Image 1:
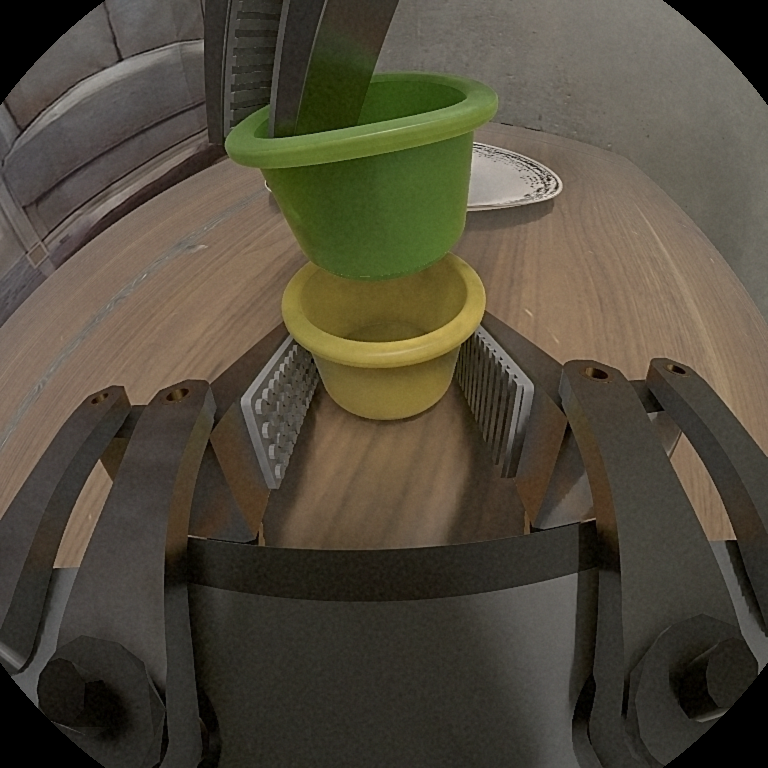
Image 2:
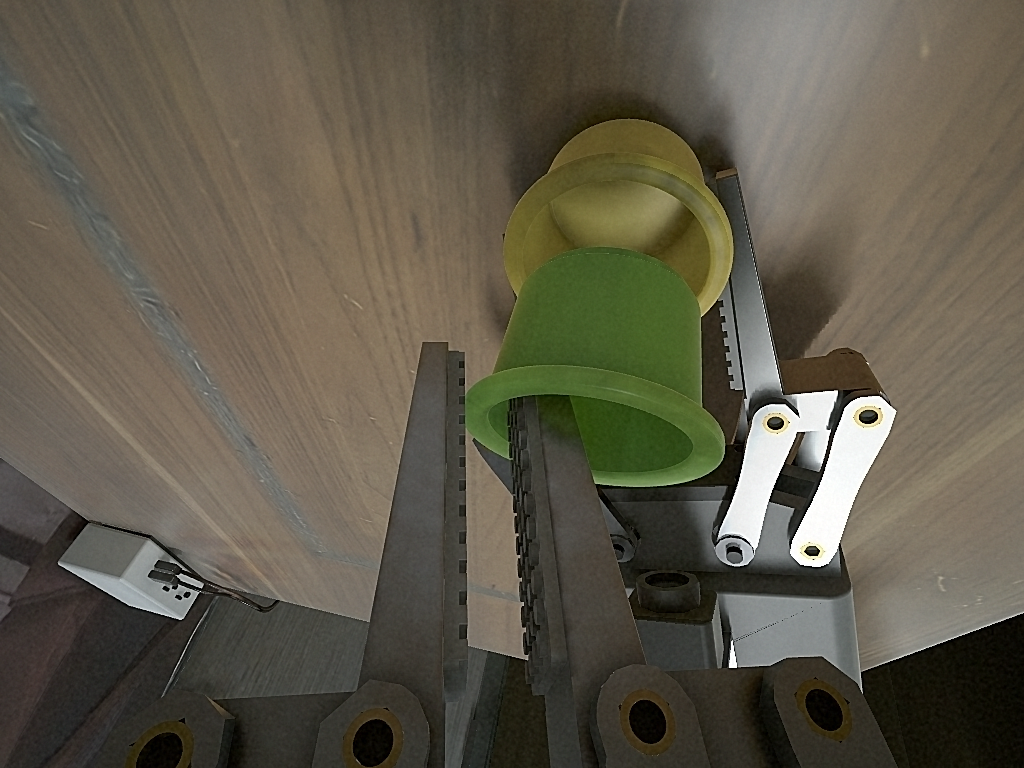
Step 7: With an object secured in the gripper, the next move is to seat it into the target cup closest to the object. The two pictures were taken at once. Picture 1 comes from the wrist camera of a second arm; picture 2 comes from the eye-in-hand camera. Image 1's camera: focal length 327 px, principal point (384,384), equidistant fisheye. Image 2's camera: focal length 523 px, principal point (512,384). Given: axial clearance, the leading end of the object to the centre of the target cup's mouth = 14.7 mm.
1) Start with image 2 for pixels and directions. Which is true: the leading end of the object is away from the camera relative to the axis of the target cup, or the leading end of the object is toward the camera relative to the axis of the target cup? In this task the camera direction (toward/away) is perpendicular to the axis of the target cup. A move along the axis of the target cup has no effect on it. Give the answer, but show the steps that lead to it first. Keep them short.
Image 2: leading end at (607,302), target cup at (611,268)
Image 1: leading end at (382,229), target cup at (382,282)
Let g be the gap along the axis, d the offset away from image 2's camera, and s the offset to the right in image 2
s ≈ 0.1 mm
In image 2 it looks 7.4 mm out along the axis: 0.61 g + 0.8 d = 7.4
In image 1 it looks 13.2 mm out along the axis: 0.83 g - 0.52 d - 0.21 s = 13.2
Solving: g = 14.7 mm, d = -2.0 mm
Final answer: Toward
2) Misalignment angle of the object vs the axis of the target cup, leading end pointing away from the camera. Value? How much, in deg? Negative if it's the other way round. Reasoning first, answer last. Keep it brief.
Leading end at (607,302)
30 mm back along its center line: (588,424)
If it were straight, that would be at (593,407)
The difference has a component of 20.7 px away from the camera
At about 3.11 px/mm, that's 20.7 / 3.11 = 6.7 mm
Its back end leans asin(6.7 / 30) = 13° that way, so its leading end points toward the camera
Final answer: -13
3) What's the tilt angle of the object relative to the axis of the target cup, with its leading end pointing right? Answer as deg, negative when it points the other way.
1
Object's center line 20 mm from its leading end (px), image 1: (368,157)
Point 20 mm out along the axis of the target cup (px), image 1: (377,212)
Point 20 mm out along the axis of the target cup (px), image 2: (604,324)
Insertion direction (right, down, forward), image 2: [0.20, -0.75, 0.62]
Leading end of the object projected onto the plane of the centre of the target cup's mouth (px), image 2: (613,262)
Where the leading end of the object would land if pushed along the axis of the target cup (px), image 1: (385,278)
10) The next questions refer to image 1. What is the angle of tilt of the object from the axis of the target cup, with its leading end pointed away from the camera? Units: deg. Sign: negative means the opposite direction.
12
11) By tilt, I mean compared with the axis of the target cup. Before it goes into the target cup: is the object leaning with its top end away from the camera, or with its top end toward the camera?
toward
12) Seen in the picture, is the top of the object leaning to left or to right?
left
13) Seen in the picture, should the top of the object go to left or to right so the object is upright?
right
